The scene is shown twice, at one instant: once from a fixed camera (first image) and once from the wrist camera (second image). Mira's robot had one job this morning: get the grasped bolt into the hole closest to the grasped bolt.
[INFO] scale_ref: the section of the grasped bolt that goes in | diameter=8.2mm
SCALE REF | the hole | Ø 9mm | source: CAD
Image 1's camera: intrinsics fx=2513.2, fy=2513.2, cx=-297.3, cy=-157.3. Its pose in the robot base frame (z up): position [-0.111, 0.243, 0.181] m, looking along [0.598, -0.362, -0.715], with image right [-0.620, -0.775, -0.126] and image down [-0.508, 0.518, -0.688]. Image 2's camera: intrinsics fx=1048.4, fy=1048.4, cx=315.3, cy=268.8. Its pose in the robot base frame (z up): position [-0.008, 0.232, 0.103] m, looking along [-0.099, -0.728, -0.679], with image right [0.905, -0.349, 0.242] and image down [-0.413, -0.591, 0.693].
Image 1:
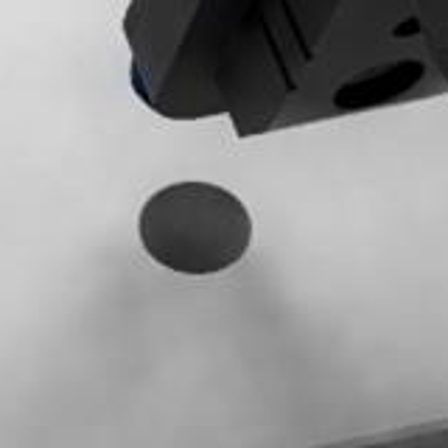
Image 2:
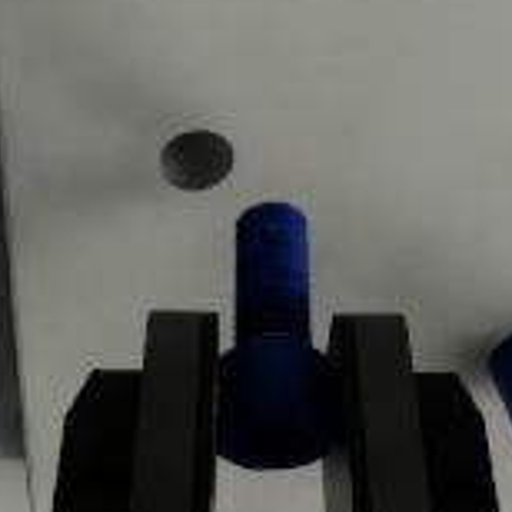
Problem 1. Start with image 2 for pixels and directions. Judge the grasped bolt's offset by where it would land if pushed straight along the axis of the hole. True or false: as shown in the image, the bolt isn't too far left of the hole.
True

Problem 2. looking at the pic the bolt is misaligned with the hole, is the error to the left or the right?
to the right

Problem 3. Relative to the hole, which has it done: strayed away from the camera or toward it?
away

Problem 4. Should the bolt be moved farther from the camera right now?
No

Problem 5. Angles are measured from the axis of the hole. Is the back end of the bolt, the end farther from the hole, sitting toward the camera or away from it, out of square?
Away from it

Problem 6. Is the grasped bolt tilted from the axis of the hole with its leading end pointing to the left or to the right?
Right
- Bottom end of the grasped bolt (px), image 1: (179, 78)
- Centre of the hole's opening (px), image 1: (194, 226)
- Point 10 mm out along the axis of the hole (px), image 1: (196, 154)
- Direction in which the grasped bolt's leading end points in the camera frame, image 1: [-0.04, 0.56, 0.82]
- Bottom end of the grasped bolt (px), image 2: (271, 224)
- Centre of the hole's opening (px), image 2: (196, 162)
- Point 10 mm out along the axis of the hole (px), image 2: (210, 217)
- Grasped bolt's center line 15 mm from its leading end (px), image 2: (272, 331)
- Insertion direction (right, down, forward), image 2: [-0.24, -0.69, 0.68]
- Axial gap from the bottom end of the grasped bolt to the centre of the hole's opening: 11.1 mm
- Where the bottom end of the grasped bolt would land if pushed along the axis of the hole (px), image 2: (252, 163)
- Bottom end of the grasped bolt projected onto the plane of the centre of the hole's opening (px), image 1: (178, 159)
